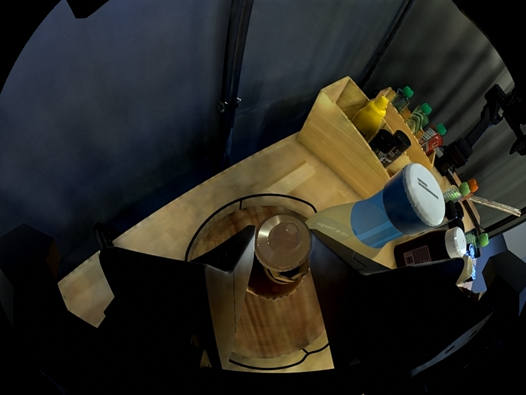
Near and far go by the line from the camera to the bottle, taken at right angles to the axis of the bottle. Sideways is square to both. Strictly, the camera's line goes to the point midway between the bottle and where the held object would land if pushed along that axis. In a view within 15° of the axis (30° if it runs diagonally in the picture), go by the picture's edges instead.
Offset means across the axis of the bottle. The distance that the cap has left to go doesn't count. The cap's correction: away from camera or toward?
Away from the camera.

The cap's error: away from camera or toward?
Toward the camera.

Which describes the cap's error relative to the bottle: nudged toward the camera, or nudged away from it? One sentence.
It's nudged toward the camera.

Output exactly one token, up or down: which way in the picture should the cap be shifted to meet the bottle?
down

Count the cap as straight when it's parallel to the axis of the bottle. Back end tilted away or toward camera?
toward

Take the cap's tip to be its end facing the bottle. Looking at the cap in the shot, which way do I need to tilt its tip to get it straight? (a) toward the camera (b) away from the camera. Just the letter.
a

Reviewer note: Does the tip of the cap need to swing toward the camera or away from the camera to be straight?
The tip needs to swing 9° toward the camera.
